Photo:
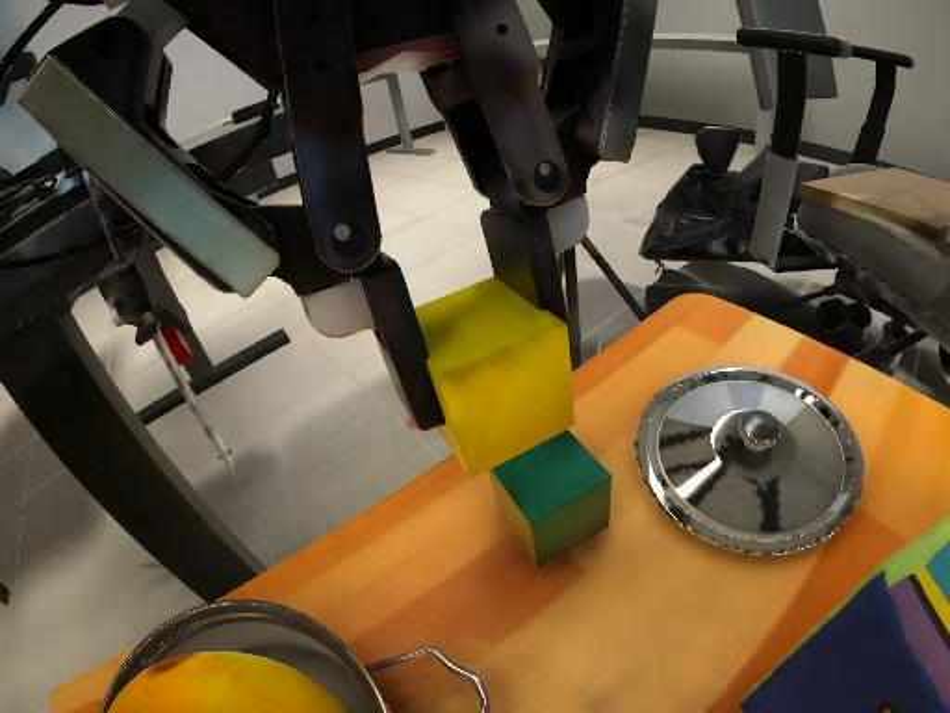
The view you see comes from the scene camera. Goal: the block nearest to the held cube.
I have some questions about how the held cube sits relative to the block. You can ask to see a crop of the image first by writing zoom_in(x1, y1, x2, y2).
zoom_in(300, 330, 680, 710)
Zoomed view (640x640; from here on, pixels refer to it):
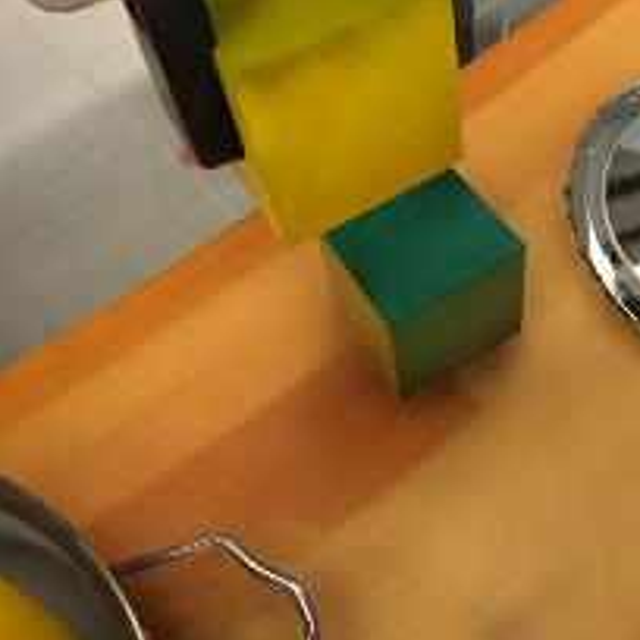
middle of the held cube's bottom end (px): (328, 144)
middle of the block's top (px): (416, 231)
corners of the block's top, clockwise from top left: (308, 216), (438, 150), (531, 246), (389, 327)
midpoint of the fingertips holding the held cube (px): (309, 82)
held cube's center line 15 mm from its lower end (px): (311, 66)
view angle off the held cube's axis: 47 degrees
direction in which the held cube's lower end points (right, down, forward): [0.19, 0.80, 0.57]
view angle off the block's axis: 39 degrees
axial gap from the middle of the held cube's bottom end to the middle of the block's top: 31.5 mm

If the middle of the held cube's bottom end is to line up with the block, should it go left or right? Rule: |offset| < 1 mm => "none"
right

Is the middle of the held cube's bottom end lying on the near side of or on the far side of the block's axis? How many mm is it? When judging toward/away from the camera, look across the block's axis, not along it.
near side, 6.2 mm

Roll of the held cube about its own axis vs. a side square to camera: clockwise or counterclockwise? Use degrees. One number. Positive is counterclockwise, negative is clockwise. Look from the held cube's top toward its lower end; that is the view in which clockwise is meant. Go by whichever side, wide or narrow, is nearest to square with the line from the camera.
19

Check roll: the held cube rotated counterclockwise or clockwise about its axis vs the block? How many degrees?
0 degrees
